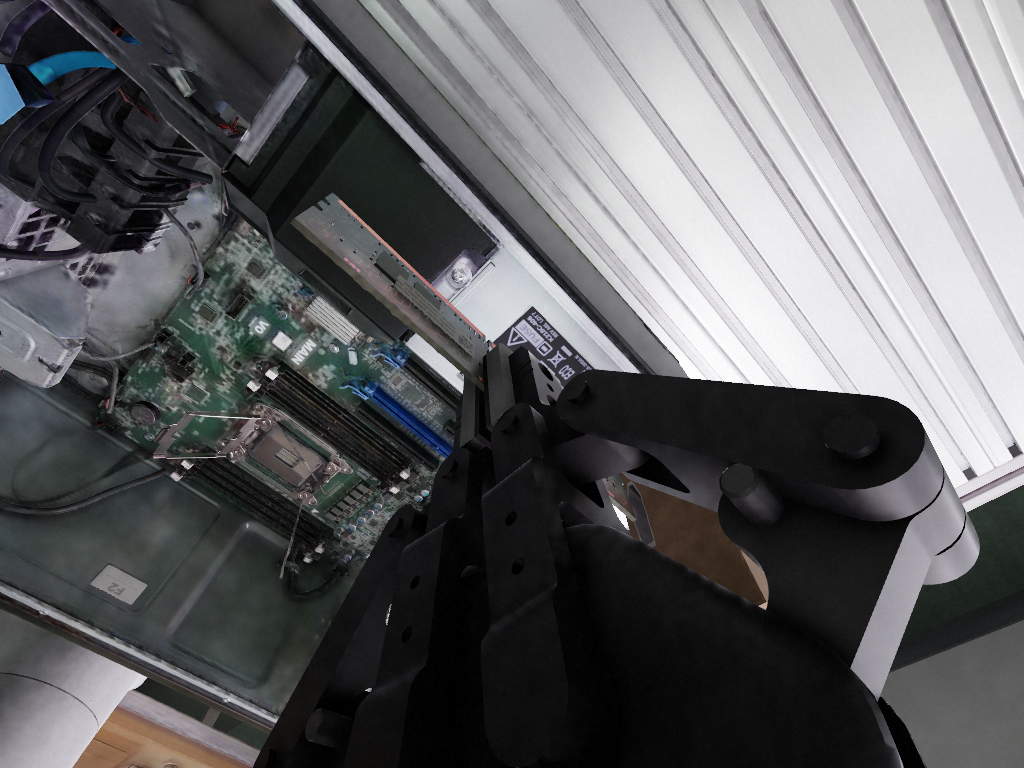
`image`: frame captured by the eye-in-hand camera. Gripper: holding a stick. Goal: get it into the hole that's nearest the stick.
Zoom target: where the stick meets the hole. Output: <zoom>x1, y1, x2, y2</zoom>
<zoom>350, 220, 800, 670</zoom>
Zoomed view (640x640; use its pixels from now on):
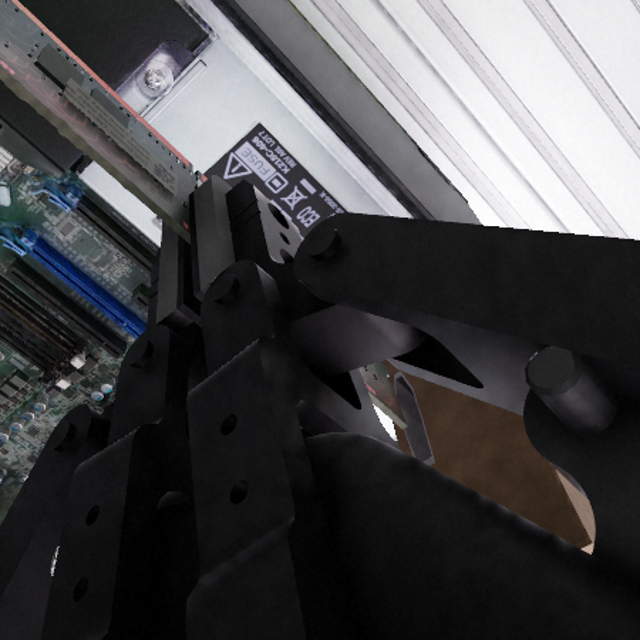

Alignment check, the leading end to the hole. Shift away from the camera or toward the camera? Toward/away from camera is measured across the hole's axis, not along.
away

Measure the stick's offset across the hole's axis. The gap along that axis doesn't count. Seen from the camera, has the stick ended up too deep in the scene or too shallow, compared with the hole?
Too shallow

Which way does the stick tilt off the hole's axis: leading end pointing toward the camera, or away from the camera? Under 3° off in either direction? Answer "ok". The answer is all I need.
away

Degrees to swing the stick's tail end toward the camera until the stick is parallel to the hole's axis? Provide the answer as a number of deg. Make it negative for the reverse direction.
-6.0

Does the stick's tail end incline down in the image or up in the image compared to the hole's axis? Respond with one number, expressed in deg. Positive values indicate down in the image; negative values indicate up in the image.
0.3
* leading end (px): (389, 381)
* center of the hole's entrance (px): (410, 415)
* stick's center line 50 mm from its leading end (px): (261, 265)
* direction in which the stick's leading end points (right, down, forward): [0.67, 0.61, 0.42]
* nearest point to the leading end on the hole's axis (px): (362, 372)
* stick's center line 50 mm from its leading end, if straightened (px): (255, 257)
